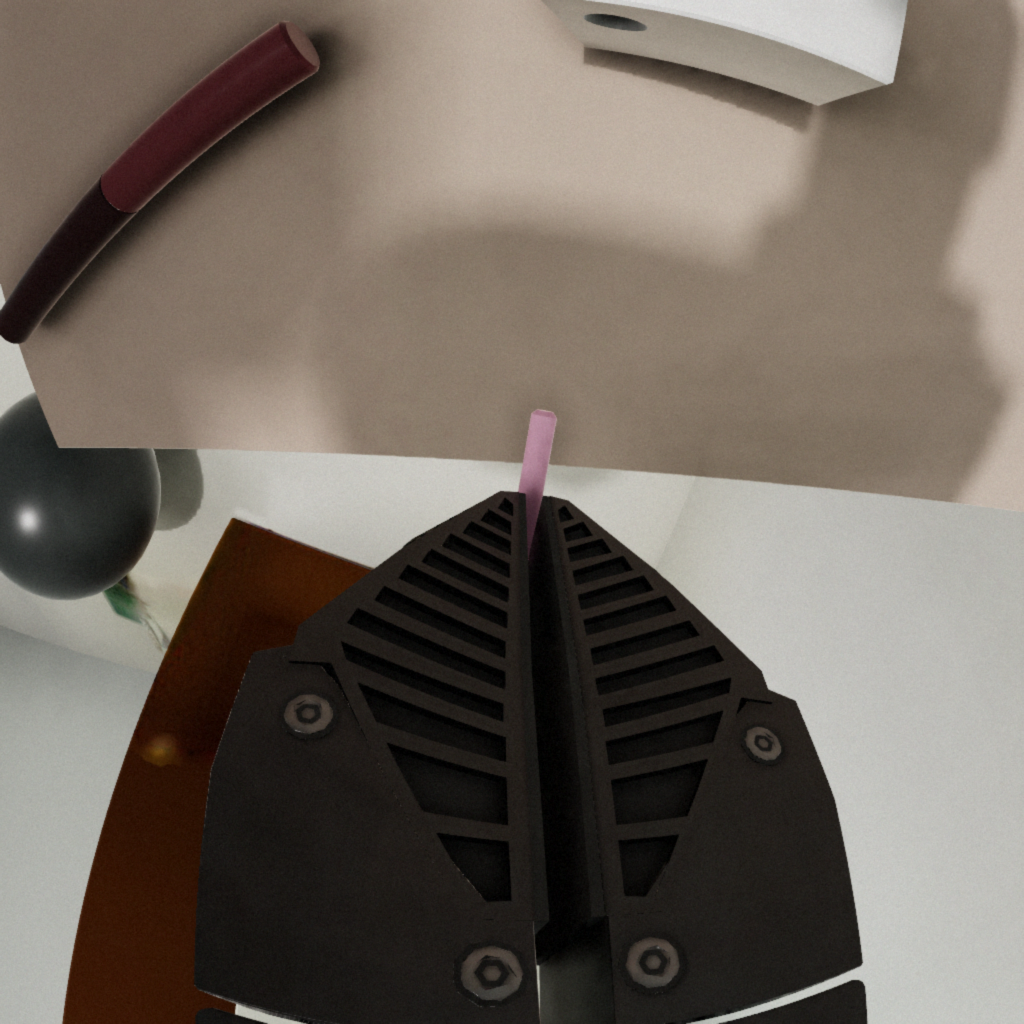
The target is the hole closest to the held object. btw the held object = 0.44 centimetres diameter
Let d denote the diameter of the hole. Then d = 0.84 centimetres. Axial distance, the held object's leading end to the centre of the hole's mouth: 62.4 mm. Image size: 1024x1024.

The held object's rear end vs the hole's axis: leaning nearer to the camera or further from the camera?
Nearer
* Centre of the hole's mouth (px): (615, 22)
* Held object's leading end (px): (544, 410)
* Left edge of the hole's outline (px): (583, 17)
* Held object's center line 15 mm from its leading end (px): (530, 495)
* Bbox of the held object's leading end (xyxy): [532, 408, 557, 413]
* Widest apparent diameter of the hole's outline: 65 px
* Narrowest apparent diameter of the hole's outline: 13 px
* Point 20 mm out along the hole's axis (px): (593, 155)
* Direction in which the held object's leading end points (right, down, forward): [0.16, -0.95, -0.27]
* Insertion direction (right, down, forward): [0.12, -0.74, -0.66]
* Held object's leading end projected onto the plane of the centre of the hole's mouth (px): (612, 22)
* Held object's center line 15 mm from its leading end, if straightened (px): (532, 479)
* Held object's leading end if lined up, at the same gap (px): (547, 412)
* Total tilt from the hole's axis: 26 deg
